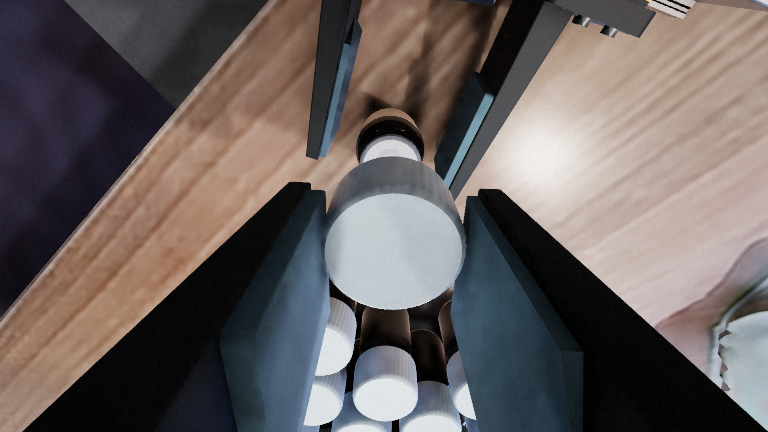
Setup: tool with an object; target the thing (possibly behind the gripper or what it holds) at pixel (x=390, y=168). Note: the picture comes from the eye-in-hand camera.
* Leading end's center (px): [391, 215]
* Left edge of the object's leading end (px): [330, 218]
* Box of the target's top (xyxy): [362, 139, 418, 194]
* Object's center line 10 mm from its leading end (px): [392, 239]
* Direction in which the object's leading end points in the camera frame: [0.01, -0.46, 0.89]
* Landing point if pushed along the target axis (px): [390, 174]
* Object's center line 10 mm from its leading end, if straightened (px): [392, 236]
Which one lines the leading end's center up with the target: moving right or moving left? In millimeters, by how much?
0.2 mm right
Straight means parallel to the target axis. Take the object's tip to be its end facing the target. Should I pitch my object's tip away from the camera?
Yes.
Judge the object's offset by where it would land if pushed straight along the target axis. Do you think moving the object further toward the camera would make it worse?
No
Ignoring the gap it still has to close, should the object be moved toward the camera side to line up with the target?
Yes
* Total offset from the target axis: 2.1 mm
